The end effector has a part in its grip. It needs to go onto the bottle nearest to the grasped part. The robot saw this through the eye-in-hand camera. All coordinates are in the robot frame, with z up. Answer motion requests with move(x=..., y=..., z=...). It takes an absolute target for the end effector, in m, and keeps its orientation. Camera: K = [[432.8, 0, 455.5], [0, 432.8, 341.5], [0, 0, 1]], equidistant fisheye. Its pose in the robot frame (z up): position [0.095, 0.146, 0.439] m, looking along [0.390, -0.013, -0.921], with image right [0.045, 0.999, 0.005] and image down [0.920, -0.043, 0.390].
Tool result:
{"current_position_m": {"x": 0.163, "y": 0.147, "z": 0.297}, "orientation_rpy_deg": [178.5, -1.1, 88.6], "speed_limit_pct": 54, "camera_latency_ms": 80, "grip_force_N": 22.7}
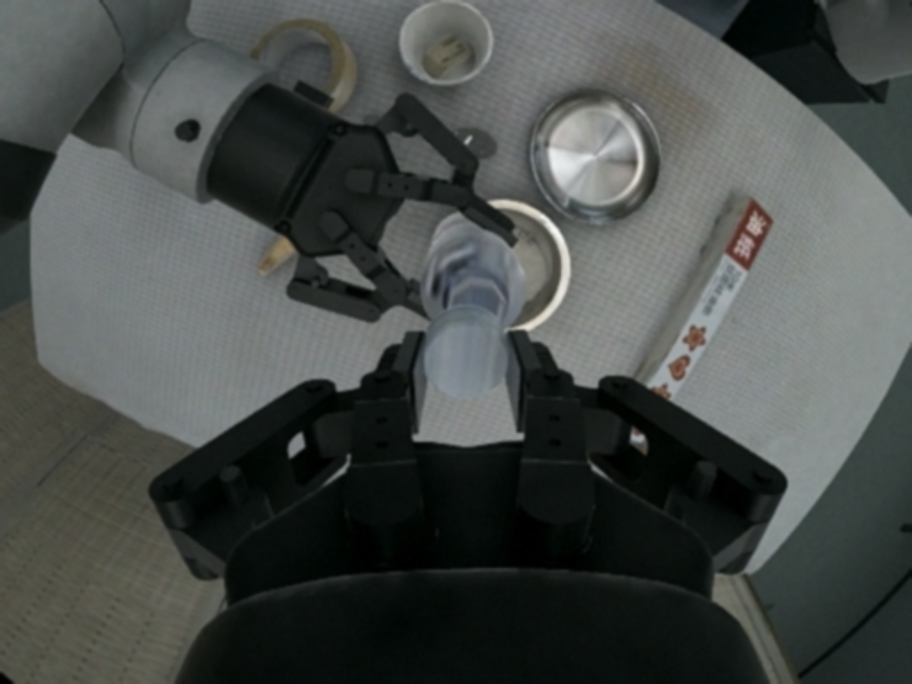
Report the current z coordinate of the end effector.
0.297 m
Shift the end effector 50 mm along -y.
move(x=0.163, y=0.097, z=0.297)
